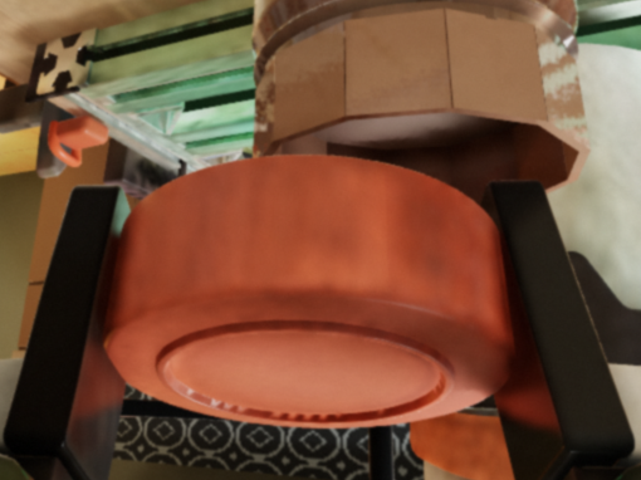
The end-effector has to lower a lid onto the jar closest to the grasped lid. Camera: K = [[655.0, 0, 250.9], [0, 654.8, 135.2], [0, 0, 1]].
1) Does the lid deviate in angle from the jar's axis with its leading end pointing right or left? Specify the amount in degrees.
left, 1°
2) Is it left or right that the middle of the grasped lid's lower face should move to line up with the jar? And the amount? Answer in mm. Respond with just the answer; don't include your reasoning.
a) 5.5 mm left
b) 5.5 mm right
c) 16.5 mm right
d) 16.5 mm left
c
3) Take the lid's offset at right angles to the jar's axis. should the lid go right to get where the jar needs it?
yes
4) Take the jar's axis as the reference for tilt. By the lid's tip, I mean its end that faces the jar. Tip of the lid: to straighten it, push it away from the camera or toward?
Toward
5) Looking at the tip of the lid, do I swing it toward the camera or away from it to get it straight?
Toward
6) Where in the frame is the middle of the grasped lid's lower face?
(306, 262)
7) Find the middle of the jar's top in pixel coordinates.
(412, 175)
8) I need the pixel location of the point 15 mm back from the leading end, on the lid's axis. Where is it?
(305, 360)
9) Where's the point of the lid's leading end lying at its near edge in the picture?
(286, 152)
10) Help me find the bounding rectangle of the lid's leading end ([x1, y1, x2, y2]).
[120, 153, 501, 331]
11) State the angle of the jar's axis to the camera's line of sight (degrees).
71°
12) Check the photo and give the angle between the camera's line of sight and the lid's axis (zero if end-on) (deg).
63°
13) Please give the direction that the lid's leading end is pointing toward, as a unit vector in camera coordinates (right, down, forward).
[0.06, -0.79, 0.61]
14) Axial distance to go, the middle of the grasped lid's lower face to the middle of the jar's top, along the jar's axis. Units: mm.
13.9 mm
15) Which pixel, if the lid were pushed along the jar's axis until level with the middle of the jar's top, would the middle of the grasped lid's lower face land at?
(307, 176)
